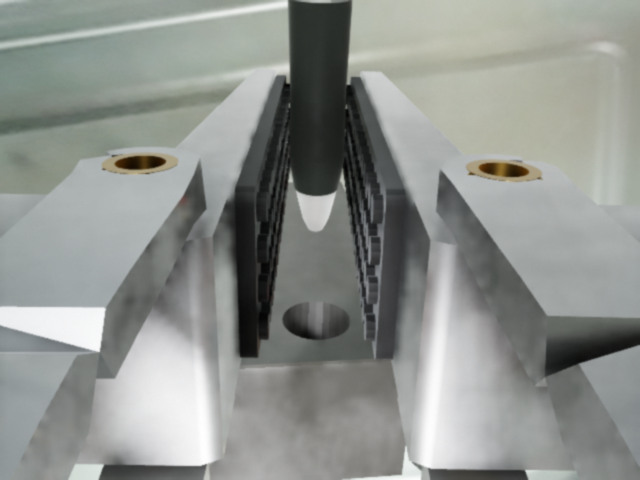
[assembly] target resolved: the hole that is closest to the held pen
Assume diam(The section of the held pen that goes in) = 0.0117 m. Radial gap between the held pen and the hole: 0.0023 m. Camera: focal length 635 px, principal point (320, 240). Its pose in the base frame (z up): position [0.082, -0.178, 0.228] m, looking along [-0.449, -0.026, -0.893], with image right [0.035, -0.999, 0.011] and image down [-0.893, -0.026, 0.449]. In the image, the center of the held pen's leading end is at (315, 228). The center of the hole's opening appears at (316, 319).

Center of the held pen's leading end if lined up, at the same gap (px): (320, 225)
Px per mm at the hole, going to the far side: 2.3

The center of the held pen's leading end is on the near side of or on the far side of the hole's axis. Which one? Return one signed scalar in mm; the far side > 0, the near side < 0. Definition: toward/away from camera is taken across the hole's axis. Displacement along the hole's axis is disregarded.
-1.8

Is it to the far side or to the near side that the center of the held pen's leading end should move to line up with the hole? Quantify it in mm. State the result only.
1.8 mm to the far side
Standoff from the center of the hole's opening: 25.2 mm

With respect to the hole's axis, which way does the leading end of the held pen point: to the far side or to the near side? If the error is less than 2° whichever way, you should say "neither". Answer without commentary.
Far side

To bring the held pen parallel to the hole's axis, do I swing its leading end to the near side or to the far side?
Near side
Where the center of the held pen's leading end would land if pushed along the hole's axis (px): (312, 323)

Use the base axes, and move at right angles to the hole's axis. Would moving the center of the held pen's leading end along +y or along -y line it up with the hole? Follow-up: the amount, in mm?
1.1 mm -y

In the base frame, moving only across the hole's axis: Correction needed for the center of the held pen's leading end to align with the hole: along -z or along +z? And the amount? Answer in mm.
1.8 mm -z
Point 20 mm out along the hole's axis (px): (319, 245)
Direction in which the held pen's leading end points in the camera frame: [-0.02, 0.87, 0.49]

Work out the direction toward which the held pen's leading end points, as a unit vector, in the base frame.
[-1.00, -0.01, -0.05]

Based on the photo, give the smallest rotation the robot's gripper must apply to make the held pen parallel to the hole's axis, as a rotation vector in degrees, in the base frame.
[0, 3, -1]

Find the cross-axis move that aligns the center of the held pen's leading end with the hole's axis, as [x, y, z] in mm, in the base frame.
[0.0, -1.1, -1.8]
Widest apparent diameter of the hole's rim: 68 px
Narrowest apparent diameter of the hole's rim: 38 px
